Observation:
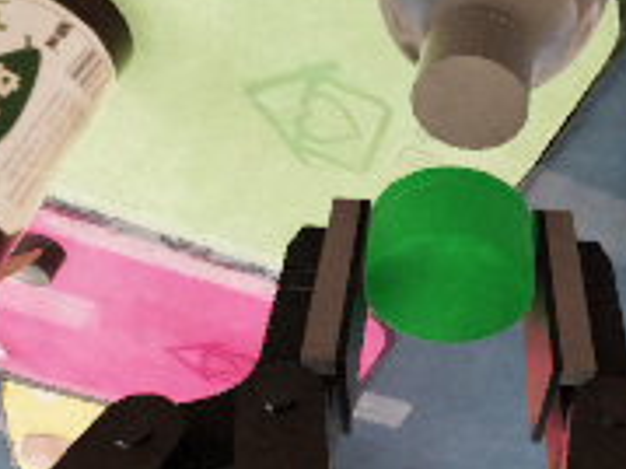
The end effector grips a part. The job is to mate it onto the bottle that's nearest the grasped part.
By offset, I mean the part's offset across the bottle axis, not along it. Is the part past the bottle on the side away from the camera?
Yes
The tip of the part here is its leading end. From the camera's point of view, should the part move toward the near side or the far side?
Toward the near side.
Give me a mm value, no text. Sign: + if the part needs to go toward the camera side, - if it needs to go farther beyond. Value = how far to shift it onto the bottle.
1.8
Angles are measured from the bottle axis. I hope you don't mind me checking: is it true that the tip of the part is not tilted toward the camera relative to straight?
Yes
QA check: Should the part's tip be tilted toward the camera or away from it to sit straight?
The tip should be tilted 4° toward the camera.
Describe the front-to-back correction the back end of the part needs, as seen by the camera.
Leaning away from the camera
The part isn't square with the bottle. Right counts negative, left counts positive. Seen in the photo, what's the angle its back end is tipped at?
-6°
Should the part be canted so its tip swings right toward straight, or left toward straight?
Right
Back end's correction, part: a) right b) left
b
